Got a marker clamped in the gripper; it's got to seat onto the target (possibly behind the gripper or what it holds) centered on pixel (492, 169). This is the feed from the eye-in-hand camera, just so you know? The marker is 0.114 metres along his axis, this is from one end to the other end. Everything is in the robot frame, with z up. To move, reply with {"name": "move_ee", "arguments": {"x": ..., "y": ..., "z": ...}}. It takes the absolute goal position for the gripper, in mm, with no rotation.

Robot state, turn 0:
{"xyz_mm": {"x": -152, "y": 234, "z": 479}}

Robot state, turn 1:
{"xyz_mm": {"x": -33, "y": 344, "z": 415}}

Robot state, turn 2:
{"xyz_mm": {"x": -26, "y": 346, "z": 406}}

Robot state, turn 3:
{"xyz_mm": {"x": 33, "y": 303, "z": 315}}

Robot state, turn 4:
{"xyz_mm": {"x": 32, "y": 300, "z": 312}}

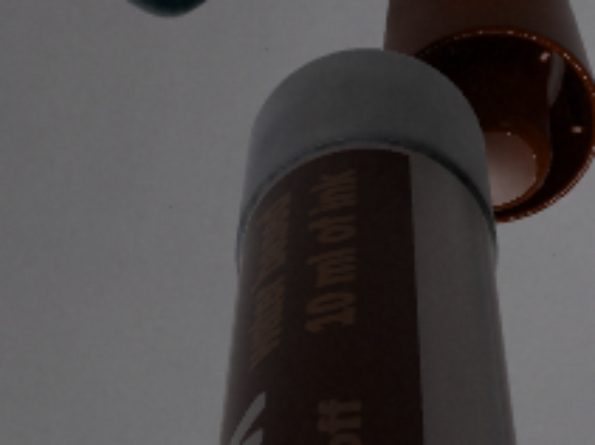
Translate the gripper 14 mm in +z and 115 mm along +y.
{"name": "move_ee", "arguments": {"x": 32, "y": 415, "z": 326}}

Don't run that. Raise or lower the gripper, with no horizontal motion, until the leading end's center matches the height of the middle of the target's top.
{"name": "move_ee", "arguments": {"x": 32, "y": 300, "z": 309}}
